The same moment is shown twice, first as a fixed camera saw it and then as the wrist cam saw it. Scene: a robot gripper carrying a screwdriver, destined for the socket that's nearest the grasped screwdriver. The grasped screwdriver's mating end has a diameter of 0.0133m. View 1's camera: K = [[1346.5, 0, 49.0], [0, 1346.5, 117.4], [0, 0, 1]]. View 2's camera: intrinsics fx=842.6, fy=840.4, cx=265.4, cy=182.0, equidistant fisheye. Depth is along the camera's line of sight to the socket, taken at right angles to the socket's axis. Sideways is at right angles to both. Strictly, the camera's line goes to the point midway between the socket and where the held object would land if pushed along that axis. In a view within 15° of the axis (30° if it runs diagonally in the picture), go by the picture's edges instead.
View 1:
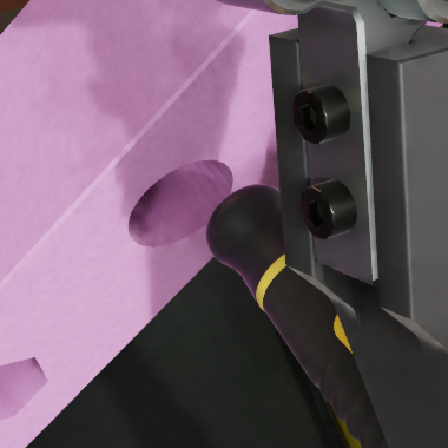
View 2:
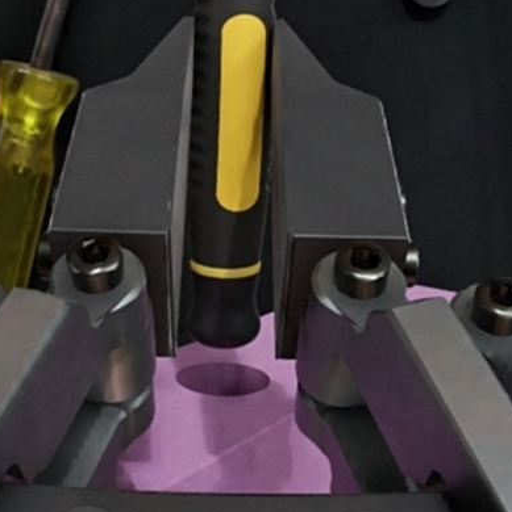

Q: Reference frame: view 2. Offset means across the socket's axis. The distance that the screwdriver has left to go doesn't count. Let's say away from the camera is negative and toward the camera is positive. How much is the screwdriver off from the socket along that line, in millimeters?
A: +10 mm
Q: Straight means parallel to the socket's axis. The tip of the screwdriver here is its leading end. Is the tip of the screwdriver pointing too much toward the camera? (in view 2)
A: No
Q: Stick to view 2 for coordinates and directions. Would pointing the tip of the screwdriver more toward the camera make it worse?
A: No
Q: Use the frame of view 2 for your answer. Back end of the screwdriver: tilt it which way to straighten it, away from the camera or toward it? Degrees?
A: Away from the camera, 5°
